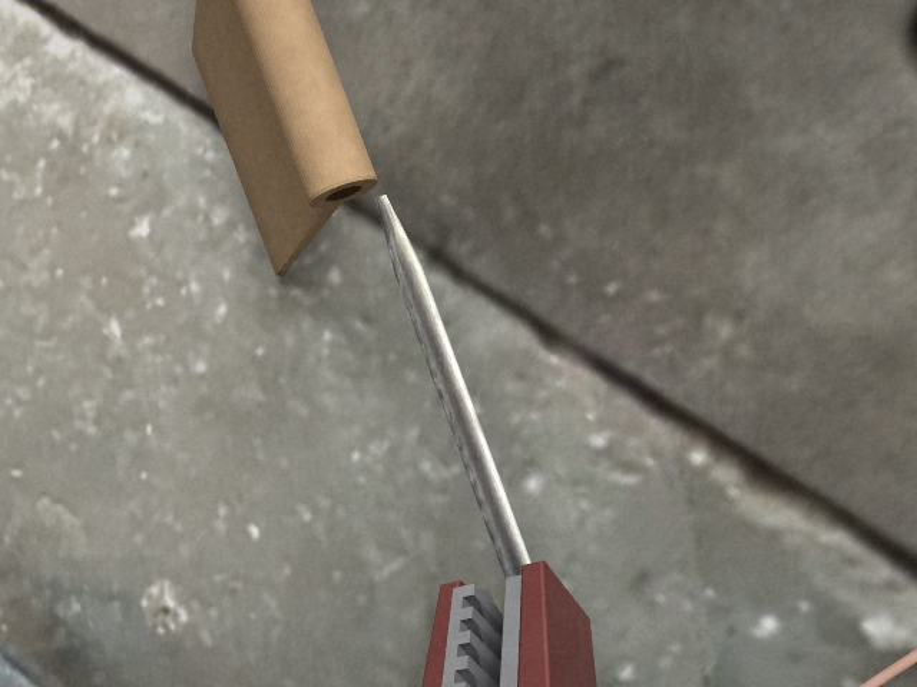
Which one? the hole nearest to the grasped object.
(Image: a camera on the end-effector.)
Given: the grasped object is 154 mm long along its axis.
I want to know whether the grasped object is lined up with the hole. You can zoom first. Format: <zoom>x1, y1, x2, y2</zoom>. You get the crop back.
<zoom>280, 140, 470, 330</zoom>
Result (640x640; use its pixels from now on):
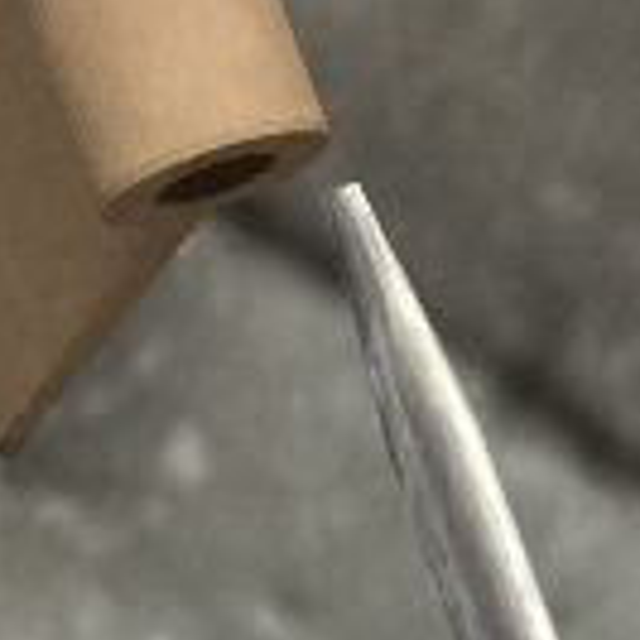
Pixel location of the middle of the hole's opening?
[215, 179]
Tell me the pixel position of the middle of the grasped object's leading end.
[341, 191]
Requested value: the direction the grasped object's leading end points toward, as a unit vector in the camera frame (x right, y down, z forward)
[-0.35, -0.94, 0.00]
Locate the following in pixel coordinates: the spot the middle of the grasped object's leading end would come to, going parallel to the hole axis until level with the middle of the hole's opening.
[335, 175]
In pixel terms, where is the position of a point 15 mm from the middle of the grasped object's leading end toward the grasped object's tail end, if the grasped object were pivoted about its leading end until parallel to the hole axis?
[442, 462]
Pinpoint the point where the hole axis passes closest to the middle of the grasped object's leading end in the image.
[222, 196]
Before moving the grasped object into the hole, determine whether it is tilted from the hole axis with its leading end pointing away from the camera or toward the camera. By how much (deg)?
0 degrees
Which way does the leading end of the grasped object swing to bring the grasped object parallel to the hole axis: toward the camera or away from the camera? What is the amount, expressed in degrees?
0 degrees
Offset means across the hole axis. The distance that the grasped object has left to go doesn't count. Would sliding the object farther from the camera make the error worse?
Yes
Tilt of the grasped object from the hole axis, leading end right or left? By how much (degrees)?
0 degrees
